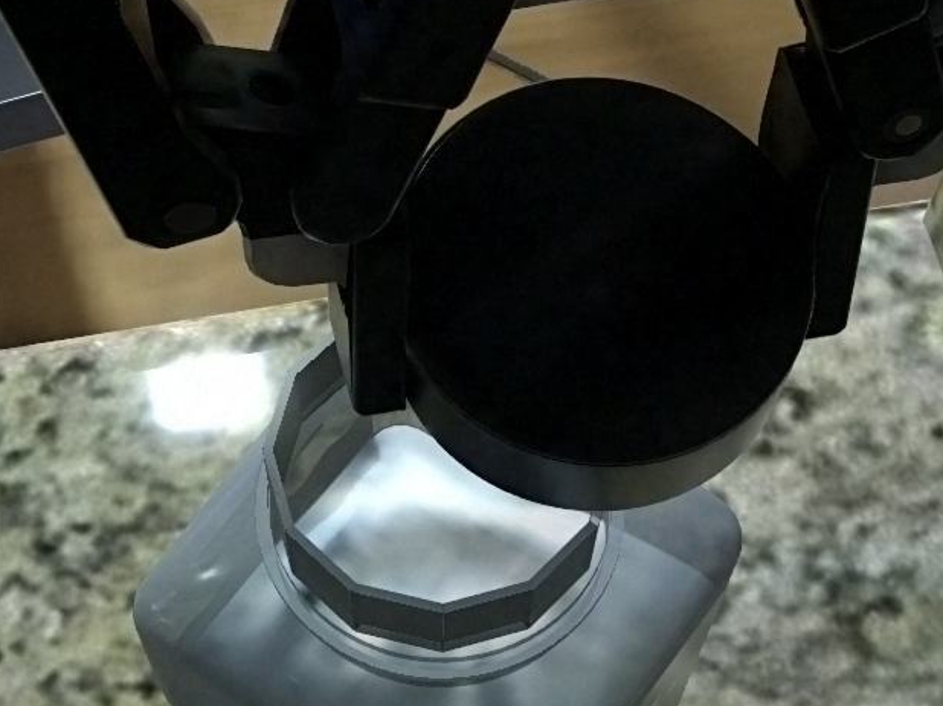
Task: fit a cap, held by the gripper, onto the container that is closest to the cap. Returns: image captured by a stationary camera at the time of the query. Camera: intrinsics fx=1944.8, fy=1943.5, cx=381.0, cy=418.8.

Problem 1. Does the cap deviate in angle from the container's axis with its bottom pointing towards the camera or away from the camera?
Away

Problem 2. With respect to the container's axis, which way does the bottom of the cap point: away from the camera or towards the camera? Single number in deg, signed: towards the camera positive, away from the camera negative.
-4

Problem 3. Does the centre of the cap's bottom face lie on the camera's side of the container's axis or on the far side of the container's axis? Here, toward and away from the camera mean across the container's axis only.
Far side

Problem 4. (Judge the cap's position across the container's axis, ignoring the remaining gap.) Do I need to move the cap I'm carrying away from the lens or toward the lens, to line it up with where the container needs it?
I need to move it toward the lens.

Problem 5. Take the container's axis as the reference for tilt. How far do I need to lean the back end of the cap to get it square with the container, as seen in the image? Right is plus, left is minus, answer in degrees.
-2°

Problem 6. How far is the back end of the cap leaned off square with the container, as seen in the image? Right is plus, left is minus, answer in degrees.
2°

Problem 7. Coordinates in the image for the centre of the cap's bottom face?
x=587, y=322

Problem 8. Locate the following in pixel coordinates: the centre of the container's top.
x=440, y=447

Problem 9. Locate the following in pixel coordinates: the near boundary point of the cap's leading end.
x=572, y=512

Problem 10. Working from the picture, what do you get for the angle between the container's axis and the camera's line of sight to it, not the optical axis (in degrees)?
25°

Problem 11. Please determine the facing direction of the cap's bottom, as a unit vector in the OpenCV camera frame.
[0.00, 0.37, 0.93]

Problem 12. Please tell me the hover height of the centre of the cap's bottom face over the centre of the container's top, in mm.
12.2 mm

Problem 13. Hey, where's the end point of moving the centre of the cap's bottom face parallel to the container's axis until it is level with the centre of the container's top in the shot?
x=581, y=363

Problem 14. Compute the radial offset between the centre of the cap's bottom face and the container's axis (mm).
24.2 mm
